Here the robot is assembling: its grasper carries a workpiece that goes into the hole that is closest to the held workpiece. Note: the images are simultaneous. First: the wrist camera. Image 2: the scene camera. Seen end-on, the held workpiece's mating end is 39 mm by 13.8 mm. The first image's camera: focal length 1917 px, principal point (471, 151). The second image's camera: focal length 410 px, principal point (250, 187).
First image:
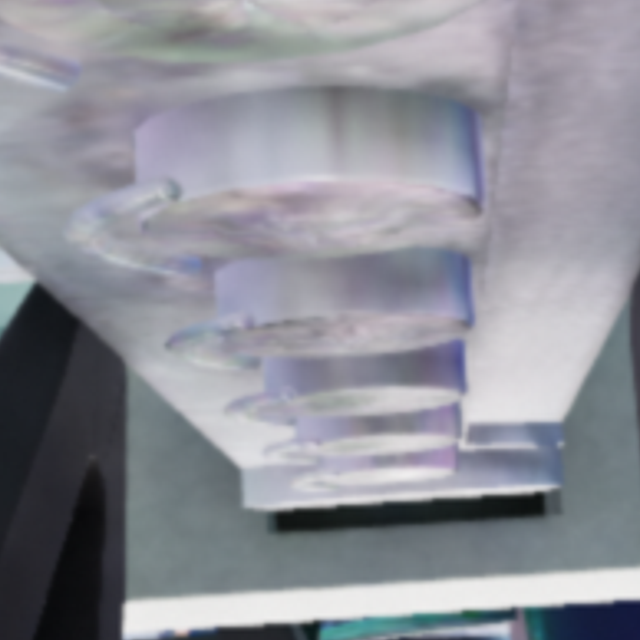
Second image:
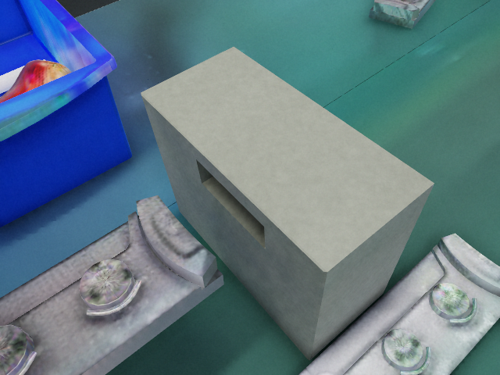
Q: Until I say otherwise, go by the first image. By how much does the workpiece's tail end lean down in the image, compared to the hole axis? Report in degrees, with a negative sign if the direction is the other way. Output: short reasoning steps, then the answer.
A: Leading end at (402, 445)
50 mm back along its center line: (391, 394)
If it were straight, that would be at (408, 362)
The difference has a component of 31.3 px down in the image
At about 9.78 px/mm, that's 31.3 / 9.78 = 3.2 mm
Its tail end leans asin(3.2 / 50) = 4° that way, so its leading end points up in the image
So: 4
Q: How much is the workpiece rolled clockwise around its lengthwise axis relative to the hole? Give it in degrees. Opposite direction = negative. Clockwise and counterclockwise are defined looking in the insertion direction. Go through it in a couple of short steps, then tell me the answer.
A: Across its leading end, its midline runs from (247, 456) to (556, 435)
Matched to the hole, that would run from (247, 455) to (556, 435)
So it's rolled about 0°
So: 0
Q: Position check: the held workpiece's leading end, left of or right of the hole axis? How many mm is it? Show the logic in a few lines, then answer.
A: Leading end at (402, 445), hole at (412, 470)
Gap along the axis ≈ 19.3 mm
Pushed straight in, it lands at (400, 469)
Its miss has a component of 12.6 px left
Scale that way ≈ 7.38 px/mm
Offset = 12.6 / 7.38 = 1.7 mm
So: left, 1.7 mm
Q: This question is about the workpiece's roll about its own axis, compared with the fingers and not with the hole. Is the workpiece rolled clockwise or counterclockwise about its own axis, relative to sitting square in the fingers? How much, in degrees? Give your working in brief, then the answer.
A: Across its leading end, its midline runs from (247, 456) to (556, 435)
Square in the fingers, that would run from (247, 454) to (556, 436)
So it's rolled about 0°
So: 0°
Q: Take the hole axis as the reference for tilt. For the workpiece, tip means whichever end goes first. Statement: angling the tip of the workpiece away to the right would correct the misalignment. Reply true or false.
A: false
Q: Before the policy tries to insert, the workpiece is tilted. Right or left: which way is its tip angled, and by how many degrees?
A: Right, 2 degrees
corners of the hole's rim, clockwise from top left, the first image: (263, 426), (554, 408), (562, 515), (267, 534)
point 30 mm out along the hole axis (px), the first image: (417, 432)
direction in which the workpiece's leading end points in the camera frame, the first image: [-0.01, 0.25, 0.97]
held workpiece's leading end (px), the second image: (187, 235)
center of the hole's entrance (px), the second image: (229, 202)
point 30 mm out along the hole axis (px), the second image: (158, 249)
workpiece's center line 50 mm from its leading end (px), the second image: (47, 329)
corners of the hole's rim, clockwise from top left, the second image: (195, 158), (264, 226), (265, 249), (201, 183)
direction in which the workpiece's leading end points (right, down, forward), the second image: [0.76, -0.50, 0.42]
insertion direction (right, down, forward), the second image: [0.78, -0.52, 0.36]
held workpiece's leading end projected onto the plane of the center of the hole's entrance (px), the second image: (232, 206)
